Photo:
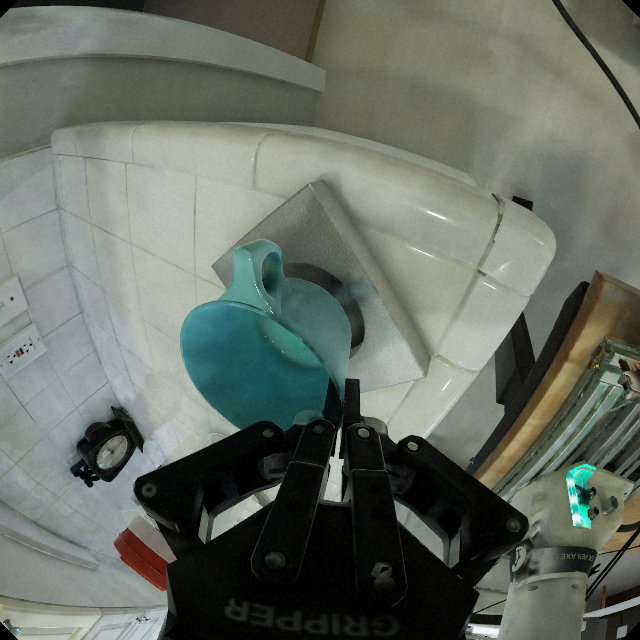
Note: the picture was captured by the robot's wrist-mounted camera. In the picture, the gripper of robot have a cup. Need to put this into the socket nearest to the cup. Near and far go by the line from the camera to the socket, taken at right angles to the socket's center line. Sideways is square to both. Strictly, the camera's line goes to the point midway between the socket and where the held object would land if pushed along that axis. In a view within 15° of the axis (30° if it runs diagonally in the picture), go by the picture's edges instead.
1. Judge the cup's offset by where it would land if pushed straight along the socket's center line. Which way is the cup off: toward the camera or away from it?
Away from the camera, 3.5 mm.

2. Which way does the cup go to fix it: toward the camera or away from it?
Toward the camera, 3.5 mm.

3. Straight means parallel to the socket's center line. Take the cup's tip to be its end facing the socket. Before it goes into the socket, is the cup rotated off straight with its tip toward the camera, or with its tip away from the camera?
It's rotated with its tip away from the camera.

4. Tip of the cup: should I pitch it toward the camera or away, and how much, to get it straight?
Toward, 2°

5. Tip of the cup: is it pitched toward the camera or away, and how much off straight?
Away, 2°

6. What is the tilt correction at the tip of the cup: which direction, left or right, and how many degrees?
Right, 3°

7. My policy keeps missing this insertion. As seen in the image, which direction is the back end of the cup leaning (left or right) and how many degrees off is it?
Right, 3 degrees

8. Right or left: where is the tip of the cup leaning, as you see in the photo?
left
